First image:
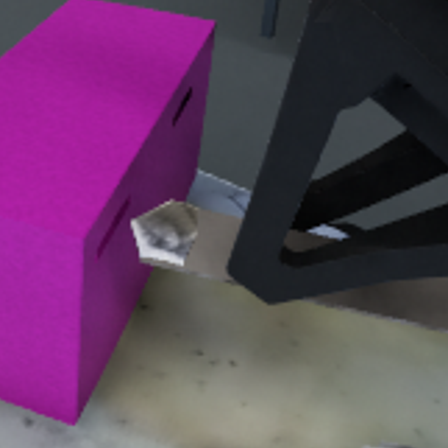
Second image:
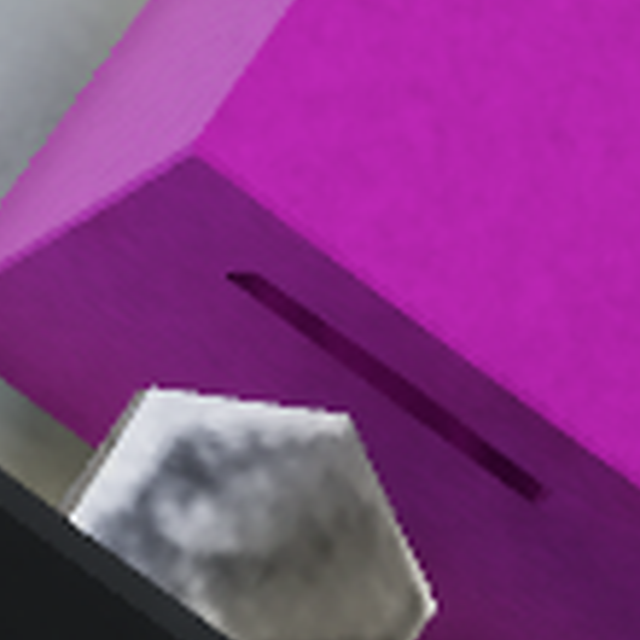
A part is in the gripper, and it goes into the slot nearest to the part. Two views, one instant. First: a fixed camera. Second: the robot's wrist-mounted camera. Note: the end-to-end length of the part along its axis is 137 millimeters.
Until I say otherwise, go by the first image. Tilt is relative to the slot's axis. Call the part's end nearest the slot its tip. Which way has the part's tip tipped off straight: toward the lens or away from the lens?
Away from the lens, by 2°.

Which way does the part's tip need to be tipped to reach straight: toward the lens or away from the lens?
Toward the lens, by 2°.

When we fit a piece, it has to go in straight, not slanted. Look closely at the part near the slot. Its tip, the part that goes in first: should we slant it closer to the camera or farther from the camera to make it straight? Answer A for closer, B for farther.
A

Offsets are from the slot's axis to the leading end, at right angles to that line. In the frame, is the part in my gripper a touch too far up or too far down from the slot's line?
up

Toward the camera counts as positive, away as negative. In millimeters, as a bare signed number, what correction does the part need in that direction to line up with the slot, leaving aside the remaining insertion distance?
-5.6

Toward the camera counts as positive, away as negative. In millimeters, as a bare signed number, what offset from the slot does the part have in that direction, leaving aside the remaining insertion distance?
5.6

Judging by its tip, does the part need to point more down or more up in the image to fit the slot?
up
